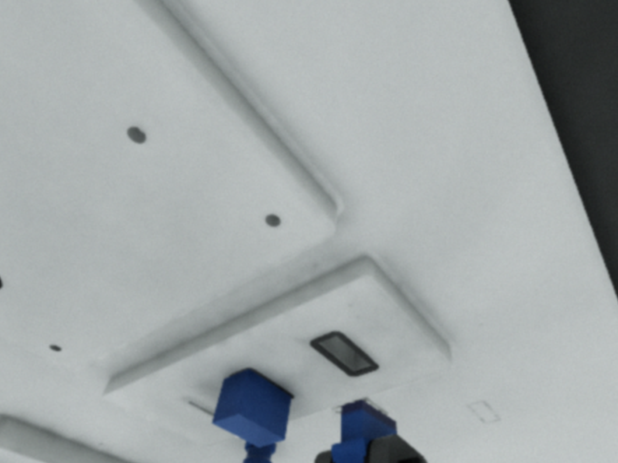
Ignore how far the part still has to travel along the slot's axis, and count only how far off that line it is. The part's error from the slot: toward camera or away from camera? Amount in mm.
Toward camera, 4.1 mm.

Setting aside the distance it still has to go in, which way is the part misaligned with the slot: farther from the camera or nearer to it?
Nearer

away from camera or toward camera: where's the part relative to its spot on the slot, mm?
toward camera, 4.1 mm

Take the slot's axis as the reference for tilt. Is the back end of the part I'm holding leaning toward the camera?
No.

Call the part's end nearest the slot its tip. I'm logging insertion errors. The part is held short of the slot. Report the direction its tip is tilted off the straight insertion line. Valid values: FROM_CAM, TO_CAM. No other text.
TO_CAM

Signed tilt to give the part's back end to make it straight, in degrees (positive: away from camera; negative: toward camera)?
-5°

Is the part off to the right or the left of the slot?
It's off to the right.

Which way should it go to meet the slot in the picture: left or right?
Left

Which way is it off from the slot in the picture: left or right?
Right
